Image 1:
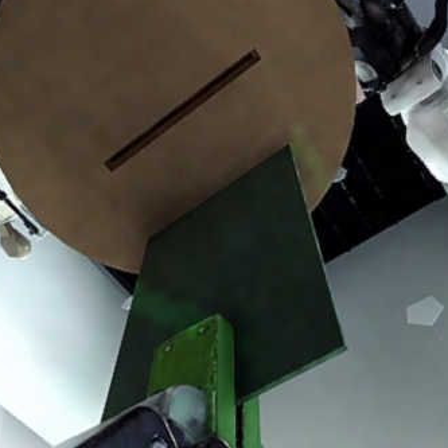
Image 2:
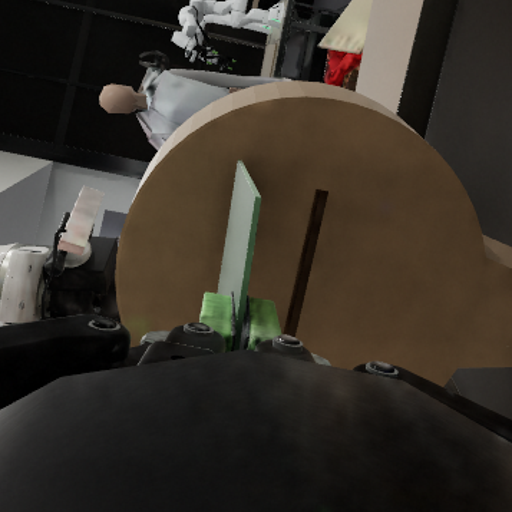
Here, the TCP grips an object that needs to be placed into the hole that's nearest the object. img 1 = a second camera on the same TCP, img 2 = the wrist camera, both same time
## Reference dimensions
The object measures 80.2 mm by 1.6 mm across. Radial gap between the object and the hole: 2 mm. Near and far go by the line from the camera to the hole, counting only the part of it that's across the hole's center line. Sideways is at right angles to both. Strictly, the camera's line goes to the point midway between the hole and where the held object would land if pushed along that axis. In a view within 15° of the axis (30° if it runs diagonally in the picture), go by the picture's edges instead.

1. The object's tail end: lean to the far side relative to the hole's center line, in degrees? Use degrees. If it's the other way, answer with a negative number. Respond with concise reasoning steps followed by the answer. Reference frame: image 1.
Leading end at (215, 194)
50 mm back along its center line: (212, 257)
If it were straight, that would be at (238, 237)
The difference has a component of 7.0 px to the far side
At about 2.47 px/mm, that's 7.0 / 2.47 = 2.8 mm
Its tail end leans asin(2.8 / 50) = 3° that way, so its leading end points to the near side
Answer: 3
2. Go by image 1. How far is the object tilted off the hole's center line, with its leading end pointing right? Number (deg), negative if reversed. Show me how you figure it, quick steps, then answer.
Leading end at (215, 194)
50 mm back along its center line: (212, 257)
If it were straight, that would be at (238, 237)
The difference has a component of 32.0 px left
At about 2.75 px/mm, that's 32.0 / 2.75 = 11.6 mm
Its tail end leans asin(11.6 / 50) = 13° that way, so its leading end points right
Answer: 13
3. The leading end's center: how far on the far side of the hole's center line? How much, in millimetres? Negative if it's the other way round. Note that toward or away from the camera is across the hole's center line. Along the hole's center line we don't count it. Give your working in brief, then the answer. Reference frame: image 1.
Image 1: leading end at (215, 194), hole at (181, 111)
Image 2: leading end at (224, 256), hole at (301, 280)
Let g be the gap along the axis, d the offset away from image 1's camera, and s the offset to the right in image 1
s ≈ -4.7 mm
In image 1 it looks 39.1 mm out along the axis: 0.18 g + 0.98 d + 0.05 s = 39.1
In image 2 it looks -15.4 mm out along the axis: 0.48 g - 0.47 d + 0.74 s = -15.4
Solving: g = 12.3 mm, d = 37.9 mm
Answer: 37.9
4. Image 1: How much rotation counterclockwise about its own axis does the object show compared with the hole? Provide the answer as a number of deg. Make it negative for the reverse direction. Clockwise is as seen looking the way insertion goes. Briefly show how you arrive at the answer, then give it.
Across its leading end, its midline runs from (149, 239) to (289, 144)
Matched to the hole, that would run from (146, 236) to (291, 147)
So it's rolled about 3° counterclockwise
Answer: 3
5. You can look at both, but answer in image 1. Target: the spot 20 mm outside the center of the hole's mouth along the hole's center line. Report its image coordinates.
(186, 119)
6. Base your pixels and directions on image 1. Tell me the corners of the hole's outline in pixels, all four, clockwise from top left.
(103, 162), (254, 48), (261, 58), (111, 172)
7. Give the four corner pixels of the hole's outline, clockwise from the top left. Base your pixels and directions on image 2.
(316, 188), (328, 191), (287, 369), (275, 367)
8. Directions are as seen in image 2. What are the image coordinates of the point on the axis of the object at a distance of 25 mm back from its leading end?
(225, 271)
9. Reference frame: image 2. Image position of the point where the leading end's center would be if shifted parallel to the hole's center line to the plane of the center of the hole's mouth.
(225, 243)
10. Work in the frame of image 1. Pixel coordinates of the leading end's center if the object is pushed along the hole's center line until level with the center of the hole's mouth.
(211, 186)
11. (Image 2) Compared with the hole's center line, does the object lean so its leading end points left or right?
Left
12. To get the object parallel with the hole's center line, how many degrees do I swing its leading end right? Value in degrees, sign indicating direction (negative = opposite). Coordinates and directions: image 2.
3
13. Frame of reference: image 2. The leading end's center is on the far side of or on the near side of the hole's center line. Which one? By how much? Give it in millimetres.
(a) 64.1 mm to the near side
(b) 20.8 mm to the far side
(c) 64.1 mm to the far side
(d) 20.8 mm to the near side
d
